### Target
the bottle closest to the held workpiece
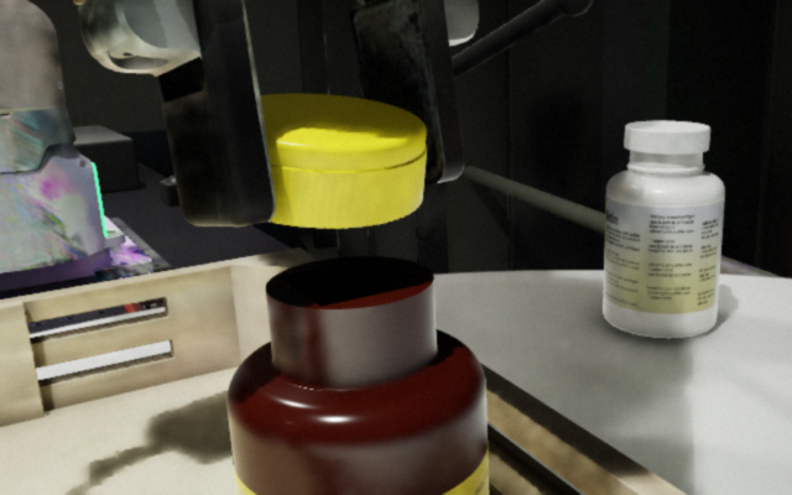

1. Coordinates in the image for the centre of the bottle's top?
(350, 280)
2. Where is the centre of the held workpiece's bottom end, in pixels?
(319, 189)
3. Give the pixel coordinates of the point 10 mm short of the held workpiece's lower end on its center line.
(321, 139)
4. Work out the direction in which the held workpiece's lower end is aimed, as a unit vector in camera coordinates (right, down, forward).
[-0.08, 0.92, 0.39]
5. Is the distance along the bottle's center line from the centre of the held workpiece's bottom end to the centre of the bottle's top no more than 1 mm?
No
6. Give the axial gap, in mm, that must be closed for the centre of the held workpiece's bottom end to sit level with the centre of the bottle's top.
17 mm
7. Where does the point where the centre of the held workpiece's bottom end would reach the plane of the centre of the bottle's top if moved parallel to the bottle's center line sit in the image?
(325, 271)
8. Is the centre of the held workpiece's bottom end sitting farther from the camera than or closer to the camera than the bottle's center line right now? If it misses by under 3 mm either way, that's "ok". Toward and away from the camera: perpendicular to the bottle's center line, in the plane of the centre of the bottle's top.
Farther
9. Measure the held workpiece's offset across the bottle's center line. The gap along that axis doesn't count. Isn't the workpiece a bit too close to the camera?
No
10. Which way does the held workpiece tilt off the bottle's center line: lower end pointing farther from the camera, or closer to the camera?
Farther
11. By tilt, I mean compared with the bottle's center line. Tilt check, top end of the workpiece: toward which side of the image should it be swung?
Left
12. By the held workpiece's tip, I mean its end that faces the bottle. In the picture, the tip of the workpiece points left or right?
left
